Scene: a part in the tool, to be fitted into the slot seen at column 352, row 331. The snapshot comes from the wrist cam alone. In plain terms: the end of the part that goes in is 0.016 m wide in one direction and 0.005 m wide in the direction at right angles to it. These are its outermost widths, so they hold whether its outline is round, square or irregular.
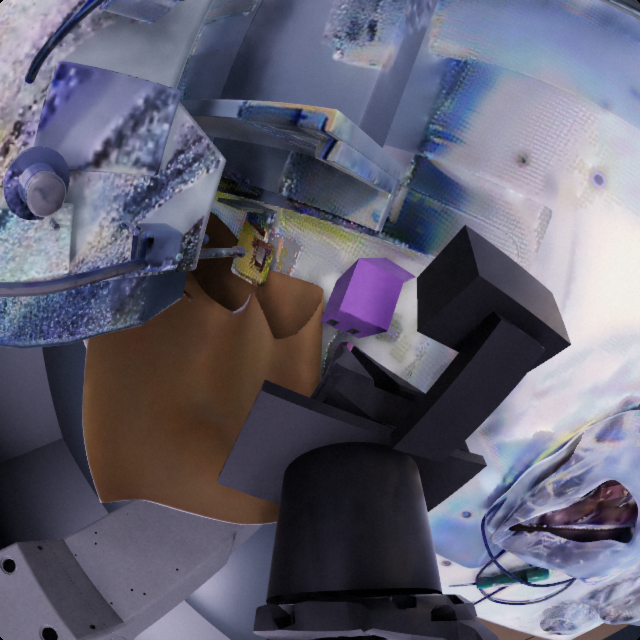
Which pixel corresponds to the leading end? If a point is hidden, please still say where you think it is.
(346, 342)
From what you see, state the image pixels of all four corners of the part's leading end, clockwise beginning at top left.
(338, 341), (347, 341), (354, 344), (344, 344)
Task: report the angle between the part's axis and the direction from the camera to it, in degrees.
80°
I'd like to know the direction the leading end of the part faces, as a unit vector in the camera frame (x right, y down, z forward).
[0.36, -0.91, 0.21]
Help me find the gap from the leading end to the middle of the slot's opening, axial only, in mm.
10.9 mm
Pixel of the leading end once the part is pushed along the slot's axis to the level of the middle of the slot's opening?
(351, 328)
